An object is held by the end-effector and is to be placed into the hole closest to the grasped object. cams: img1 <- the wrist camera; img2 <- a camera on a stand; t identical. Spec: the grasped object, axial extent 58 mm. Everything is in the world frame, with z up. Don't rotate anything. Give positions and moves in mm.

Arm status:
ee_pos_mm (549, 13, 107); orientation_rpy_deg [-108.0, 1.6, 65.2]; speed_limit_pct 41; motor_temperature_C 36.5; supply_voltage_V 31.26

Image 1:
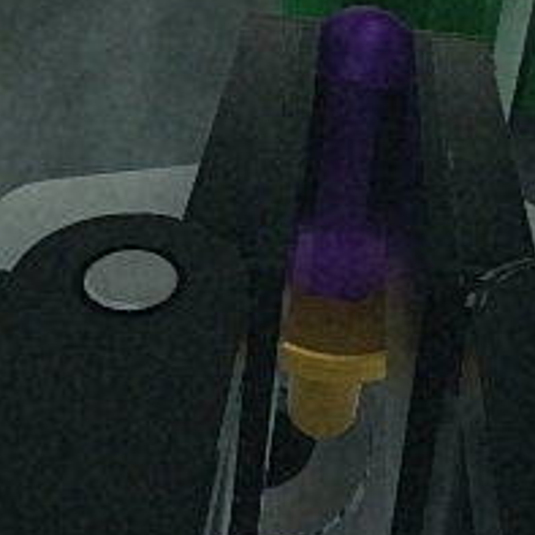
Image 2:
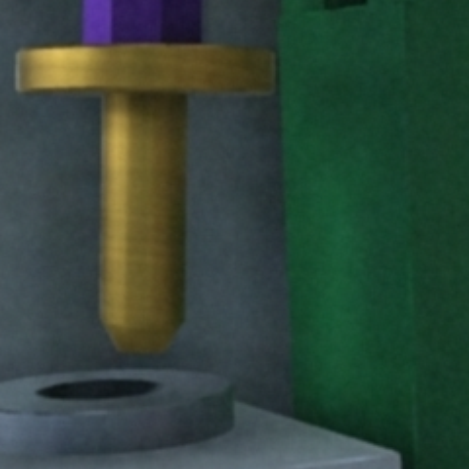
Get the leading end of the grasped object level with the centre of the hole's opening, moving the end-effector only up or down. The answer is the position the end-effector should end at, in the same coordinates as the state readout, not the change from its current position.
(549, 13, 103)

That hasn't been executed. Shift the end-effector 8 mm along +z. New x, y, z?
(549, 13, 115)
